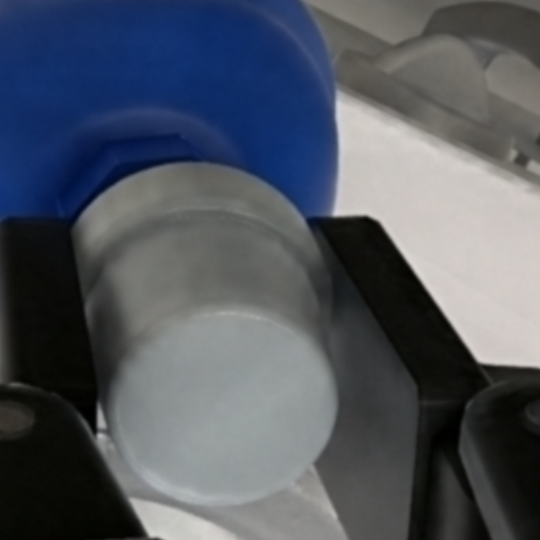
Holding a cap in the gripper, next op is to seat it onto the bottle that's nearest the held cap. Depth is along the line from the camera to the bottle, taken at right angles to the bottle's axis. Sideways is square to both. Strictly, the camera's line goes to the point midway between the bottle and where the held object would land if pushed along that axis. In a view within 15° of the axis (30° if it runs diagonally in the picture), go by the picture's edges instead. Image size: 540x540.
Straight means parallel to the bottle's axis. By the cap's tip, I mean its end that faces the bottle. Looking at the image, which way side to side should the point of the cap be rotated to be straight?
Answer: Left
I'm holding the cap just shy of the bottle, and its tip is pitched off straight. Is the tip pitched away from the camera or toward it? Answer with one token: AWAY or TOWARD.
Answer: TOWARD
